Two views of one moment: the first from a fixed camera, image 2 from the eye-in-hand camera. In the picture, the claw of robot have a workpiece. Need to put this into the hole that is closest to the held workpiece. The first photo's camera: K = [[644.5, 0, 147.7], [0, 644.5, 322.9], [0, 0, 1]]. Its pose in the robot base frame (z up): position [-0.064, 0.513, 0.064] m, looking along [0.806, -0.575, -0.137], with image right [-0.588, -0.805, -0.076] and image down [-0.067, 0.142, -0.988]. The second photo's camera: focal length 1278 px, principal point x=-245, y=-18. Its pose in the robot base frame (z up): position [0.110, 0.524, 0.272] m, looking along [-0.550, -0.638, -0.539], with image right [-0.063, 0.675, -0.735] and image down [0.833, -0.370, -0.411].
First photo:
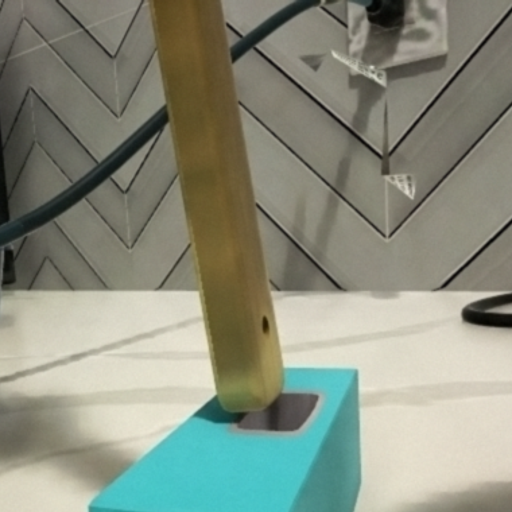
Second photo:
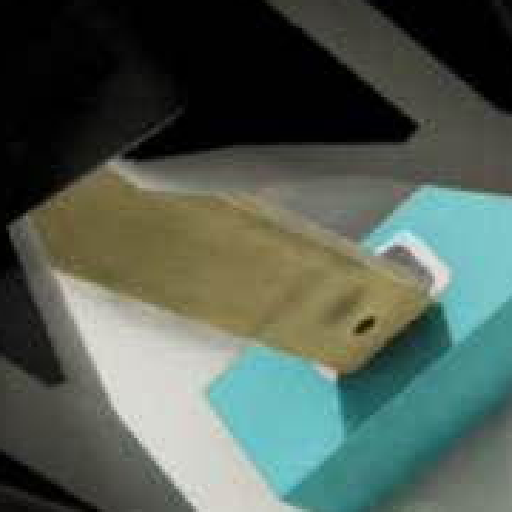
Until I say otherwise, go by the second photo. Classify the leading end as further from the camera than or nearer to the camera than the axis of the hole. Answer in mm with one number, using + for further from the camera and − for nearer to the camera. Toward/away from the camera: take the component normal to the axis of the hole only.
-4.4
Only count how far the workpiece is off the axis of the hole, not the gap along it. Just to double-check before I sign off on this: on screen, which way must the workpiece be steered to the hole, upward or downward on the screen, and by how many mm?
Upward, 1.8 mm
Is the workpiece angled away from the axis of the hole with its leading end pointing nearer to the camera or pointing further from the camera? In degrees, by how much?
further, 6°
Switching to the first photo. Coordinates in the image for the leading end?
x=257, y=402
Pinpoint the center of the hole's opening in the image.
x=281, y=410
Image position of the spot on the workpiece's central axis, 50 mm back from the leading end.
x=215, y=143
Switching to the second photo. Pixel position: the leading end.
x=380, y=321
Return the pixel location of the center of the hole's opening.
x=367, y=304
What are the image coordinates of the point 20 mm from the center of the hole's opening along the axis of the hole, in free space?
x=315, y=274
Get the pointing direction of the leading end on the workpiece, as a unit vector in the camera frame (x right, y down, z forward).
[0.71, 0.34, 0.62]
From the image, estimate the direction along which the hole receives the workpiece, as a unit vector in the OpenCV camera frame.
[0.73, 0.41, 0.54]
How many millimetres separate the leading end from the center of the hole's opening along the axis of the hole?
1.3 mm
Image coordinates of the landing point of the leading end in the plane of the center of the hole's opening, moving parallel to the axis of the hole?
x=383, y=323
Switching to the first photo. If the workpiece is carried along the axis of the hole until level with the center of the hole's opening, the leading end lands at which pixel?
x=257, y=408
